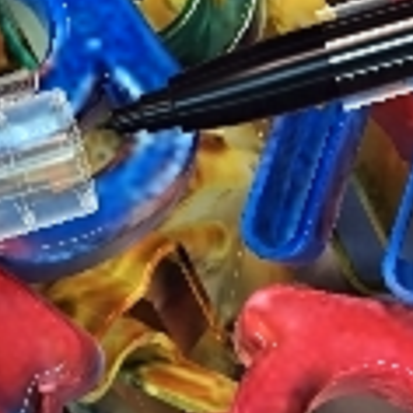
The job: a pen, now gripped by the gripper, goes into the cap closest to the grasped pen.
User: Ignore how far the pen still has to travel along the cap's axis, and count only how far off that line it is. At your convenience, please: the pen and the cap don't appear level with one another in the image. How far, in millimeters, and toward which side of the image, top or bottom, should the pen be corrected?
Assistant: Toward the bottom, 1.2 mm

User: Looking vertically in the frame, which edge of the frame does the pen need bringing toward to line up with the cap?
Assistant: The bottom edge

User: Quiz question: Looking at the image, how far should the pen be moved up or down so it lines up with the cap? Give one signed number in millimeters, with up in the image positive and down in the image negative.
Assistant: -1.2 mm
